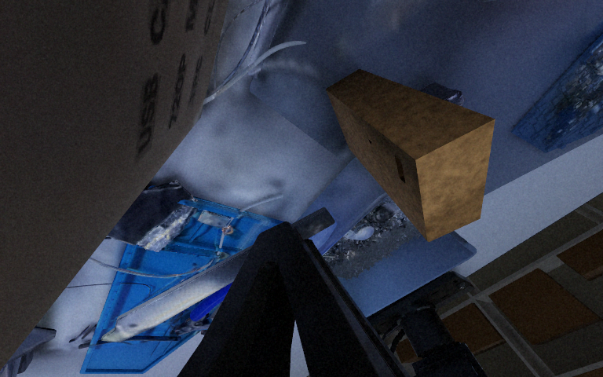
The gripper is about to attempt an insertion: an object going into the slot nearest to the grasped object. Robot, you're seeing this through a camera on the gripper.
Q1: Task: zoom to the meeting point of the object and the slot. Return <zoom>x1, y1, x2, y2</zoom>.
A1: <zoom>240, 80, 430, 270</zoom>
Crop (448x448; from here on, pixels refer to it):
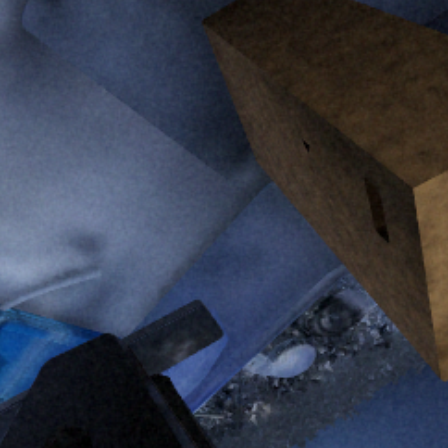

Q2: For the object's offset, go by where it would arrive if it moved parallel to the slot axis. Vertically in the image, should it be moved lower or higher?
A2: Higher

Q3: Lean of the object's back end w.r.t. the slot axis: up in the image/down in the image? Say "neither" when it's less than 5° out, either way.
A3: neither

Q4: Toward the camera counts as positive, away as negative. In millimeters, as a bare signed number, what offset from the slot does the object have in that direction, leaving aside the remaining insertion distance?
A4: 4.1

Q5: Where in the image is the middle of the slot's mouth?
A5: [377, 211]

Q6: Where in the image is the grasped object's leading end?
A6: [213, 316]

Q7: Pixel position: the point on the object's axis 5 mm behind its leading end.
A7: [186, 331]

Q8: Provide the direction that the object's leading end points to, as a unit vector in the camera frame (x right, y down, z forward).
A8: [0.86, -0.50, -0.14]

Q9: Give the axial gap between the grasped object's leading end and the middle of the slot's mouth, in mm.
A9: 30.6 mm

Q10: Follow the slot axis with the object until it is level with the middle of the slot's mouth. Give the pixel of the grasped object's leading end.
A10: [395, 224]
